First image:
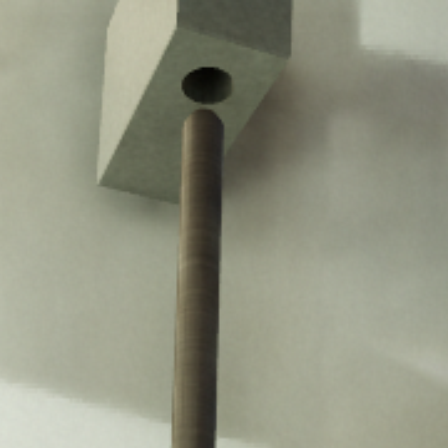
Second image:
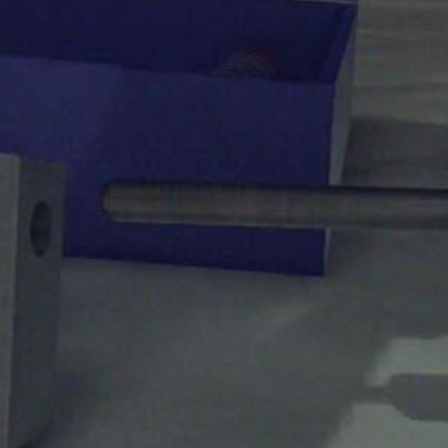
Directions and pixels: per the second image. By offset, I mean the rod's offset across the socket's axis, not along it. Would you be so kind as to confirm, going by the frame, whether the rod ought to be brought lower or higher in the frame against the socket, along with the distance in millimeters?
Lower, 5 mm
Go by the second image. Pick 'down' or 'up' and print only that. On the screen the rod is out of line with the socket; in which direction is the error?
up
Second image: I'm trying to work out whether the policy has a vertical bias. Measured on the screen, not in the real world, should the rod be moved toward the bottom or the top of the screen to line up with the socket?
Bottom
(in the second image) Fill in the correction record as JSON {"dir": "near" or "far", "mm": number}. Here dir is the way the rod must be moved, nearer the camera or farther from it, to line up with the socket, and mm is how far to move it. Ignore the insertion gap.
{"dir": "far", "mm": 2}
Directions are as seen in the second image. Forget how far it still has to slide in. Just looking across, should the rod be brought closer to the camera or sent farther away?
farther away
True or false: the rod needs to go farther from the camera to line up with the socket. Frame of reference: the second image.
True
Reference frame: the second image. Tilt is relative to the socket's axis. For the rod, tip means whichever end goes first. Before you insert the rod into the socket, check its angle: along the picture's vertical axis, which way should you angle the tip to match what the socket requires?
Up
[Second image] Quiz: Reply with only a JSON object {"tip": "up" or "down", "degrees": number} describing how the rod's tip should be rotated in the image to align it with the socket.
{"tip": "up", "degrees": 3}
